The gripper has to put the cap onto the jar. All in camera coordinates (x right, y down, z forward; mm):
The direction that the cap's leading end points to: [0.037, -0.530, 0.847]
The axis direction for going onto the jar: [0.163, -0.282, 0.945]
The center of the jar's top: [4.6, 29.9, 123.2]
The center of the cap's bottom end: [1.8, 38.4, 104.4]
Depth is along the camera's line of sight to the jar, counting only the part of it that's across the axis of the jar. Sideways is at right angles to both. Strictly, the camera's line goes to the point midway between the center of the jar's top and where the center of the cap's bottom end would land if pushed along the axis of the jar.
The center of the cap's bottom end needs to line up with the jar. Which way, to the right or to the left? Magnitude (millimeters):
1.2 mm left

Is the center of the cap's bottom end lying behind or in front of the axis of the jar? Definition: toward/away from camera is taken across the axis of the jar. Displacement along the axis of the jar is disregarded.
Behind

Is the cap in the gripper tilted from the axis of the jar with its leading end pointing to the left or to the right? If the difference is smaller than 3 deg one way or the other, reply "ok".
Left

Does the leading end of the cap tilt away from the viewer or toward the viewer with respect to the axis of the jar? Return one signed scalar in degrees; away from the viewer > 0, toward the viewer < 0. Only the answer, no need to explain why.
-14
